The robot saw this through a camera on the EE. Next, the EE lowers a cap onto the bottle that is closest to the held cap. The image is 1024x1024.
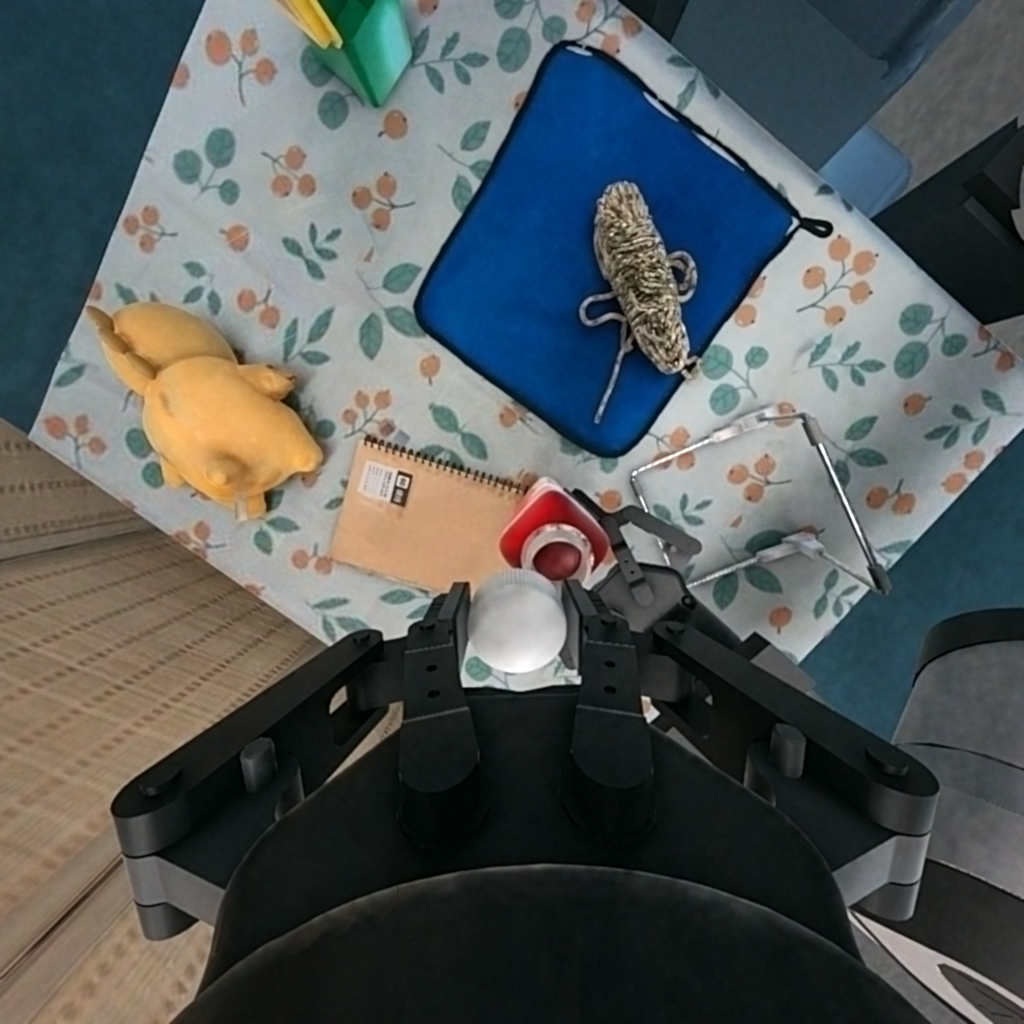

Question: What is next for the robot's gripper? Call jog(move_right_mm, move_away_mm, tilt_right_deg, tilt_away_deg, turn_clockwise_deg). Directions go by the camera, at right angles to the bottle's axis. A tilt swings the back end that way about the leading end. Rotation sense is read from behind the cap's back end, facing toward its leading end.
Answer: jog(21.5, -8.8, -3, -5, 0)
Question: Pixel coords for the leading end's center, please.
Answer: [516, 610]
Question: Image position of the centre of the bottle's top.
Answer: [559, 568]
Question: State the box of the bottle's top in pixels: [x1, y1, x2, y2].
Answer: [527, 537, 591, 598]
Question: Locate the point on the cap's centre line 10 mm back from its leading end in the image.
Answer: [516, 622]
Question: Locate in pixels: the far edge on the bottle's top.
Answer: [560, 599]
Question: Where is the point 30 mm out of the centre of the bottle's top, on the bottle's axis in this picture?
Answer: [564, 590]
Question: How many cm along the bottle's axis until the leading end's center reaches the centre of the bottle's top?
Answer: 2.91 cm
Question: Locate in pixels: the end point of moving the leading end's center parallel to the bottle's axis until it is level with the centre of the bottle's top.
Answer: [518, 586]
